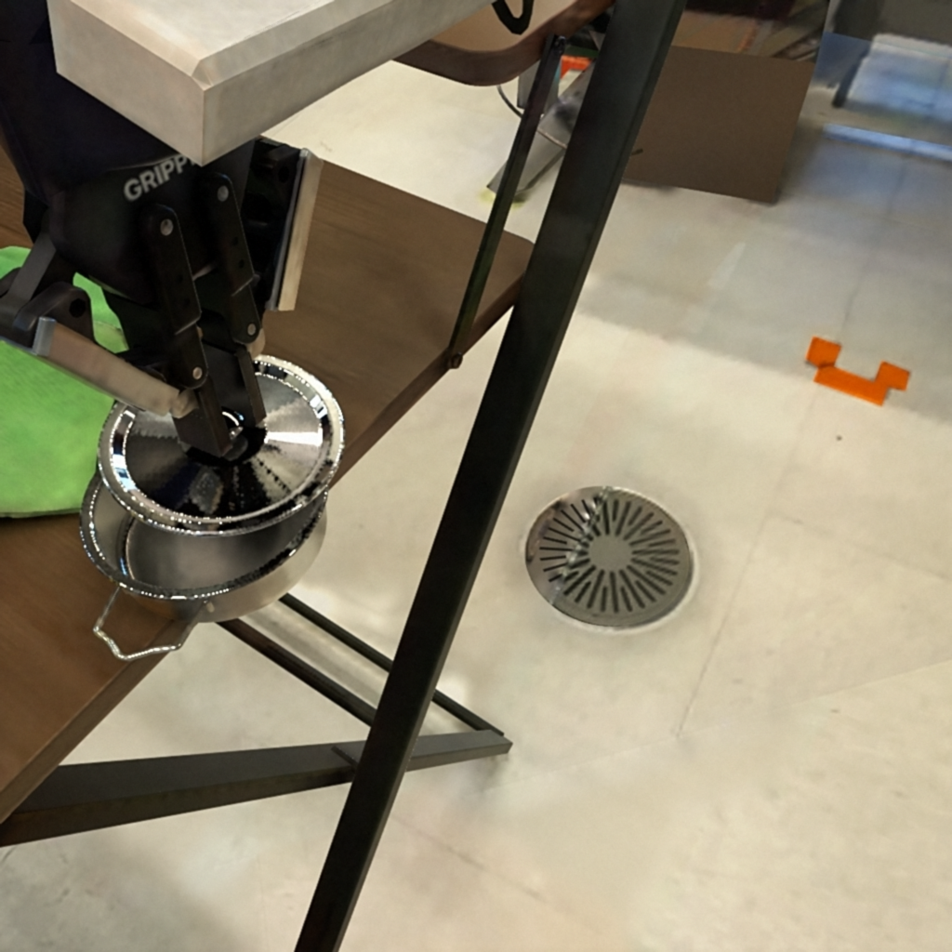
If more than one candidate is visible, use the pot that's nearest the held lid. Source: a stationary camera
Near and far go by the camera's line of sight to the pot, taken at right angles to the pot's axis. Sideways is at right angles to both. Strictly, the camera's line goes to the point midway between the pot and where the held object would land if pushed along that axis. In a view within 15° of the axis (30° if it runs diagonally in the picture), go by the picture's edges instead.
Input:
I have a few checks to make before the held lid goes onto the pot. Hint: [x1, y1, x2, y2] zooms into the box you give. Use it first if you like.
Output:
[0, 240, 460, 700]
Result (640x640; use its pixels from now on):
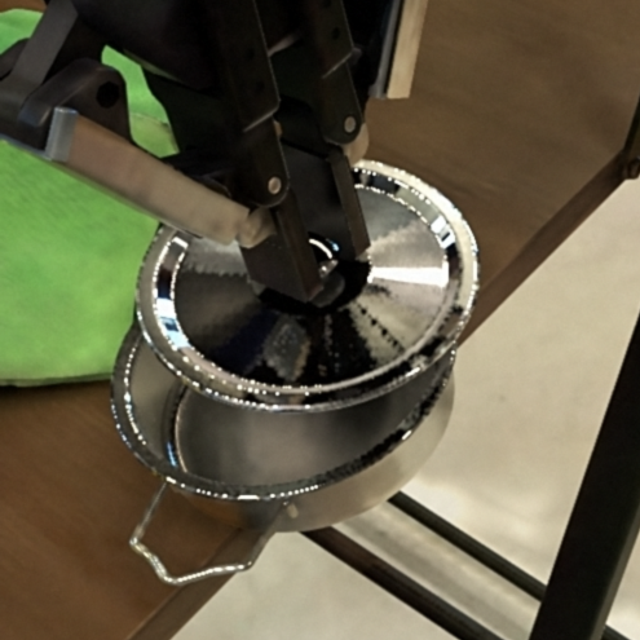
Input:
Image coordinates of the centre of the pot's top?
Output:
(285, 350)
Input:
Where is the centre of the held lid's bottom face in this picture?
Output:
(313, 279)
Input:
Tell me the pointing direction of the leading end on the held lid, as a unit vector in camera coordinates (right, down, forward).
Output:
[-0.08, 0.61, 0.78]
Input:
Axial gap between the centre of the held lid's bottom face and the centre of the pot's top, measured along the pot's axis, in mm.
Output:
5 mm
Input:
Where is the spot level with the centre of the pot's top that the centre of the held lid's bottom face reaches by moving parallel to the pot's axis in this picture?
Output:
(317, 290)
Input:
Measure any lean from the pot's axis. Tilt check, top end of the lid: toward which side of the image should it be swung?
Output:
Left
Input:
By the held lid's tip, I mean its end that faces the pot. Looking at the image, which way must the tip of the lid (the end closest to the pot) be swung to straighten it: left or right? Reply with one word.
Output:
right
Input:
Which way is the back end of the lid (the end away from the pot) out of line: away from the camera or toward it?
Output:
Toward it
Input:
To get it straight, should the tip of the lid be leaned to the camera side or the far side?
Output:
Lean it 3° to the camera side.
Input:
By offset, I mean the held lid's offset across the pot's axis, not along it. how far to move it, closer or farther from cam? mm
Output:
closer, 18 mm
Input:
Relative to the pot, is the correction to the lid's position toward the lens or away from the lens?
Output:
Toward the lens
